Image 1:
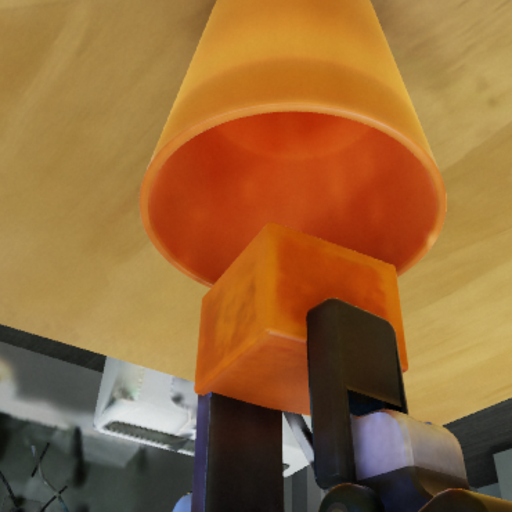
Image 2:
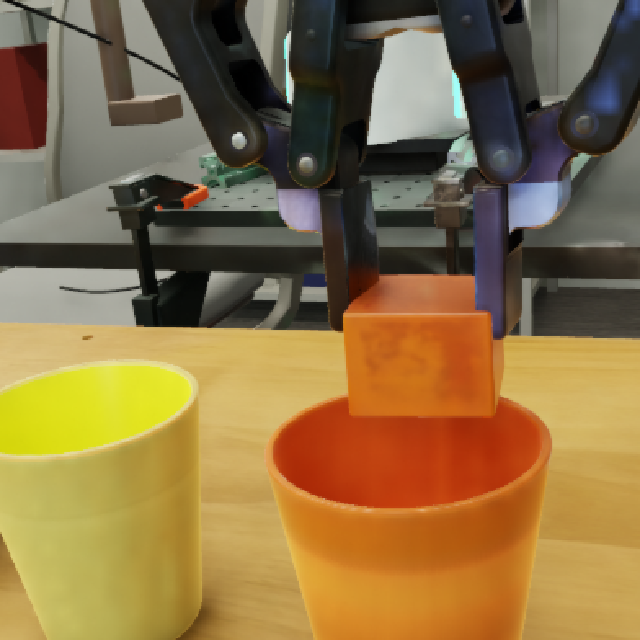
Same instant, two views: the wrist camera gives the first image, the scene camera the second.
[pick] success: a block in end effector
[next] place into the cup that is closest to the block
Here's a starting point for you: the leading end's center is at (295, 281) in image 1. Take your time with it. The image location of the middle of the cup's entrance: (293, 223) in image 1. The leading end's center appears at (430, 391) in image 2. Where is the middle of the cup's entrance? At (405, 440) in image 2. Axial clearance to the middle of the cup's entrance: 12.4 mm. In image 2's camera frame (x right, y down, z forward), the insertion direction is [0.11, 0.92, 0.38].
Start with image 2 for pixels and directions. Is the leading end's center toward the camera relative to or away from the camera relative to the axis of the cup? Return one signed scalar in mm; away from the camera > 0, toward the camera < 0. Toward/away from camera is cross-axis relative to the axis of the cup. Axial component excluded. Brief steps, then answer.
Image 2: leading end at (430, 391), cup at (405, 440)
Image 1: leading end at (295, 281), cup at (293, 223)
Let g be the gap along the axis, d the offset away from image 2's camera, and s the offset to the right in image 2
s ≈ 7.6 mm
In image 2 it looks 12.7 mm out along the axis: 0.9 g + 0.44 d - 0.01 s = 12.7
In image 1 it looks 0.4 mm across the axis (right is positive): 0.92 d - 0.39 s = 0.4
Solving: g = 12.4 mm, d = 3.7 mm
So: +3.7
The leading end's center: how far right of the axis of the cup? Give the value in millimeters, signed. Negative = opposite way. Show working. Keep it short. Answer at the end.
Leading end at (430, 391), cup at (405, 440)
Gap along the axis ≈ 12.4 mm
Pushed straight in, it lands at (432, 433)
Its miss has a component of 27.9 px right
Scale that way ≈ 3.68 px/mm
Offset = 27.9 / 3.68 = 7.6 mm
So: +7.6
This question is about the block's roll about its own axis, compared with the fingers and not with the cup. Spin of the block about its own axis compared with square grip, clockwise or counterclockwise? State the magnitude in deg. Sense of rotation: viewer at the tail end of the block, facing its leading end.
counterclockwise, 10 deg
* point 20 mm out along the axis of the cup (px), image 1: (294, 287)
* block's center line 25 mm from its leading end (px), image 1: (299, 372)
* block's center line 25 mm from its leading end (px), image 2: (425, 302)
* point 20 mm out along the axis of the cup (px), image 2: (400, 372)
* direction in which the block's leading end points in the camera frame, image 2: [0.10, 0.93, 0.36]
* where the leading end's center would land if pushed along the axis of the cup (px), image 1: (295, 243)
